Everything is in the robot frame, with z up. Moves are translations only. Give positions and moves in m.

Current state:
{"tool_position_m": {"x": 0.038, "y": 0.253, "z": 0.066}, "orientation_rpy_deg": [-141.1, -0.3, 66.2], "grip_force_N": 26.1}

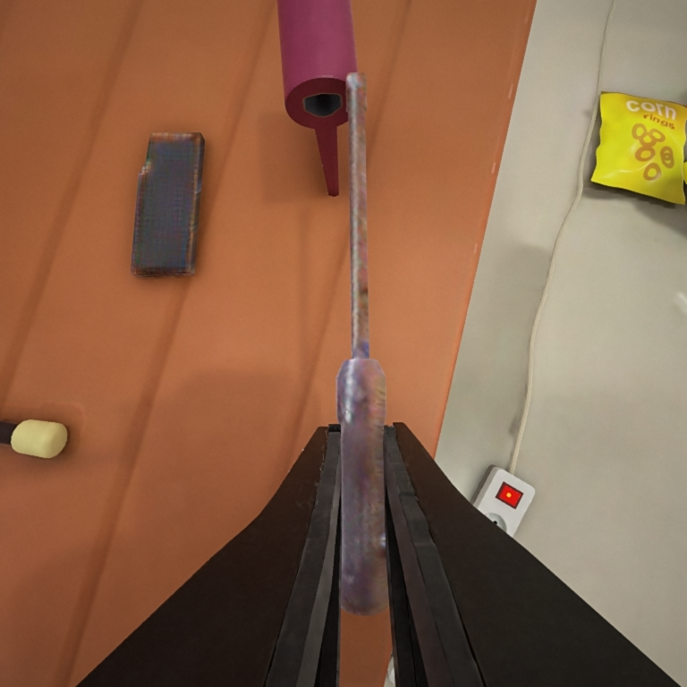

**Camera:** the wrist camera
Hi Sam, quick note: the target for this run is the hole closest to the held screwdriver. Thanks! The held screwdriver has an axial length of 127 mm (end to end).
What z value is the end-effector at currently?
0.066
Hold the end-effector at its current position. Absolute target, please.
{"x": 0.038, "y": 0.253, "z": 0.066}
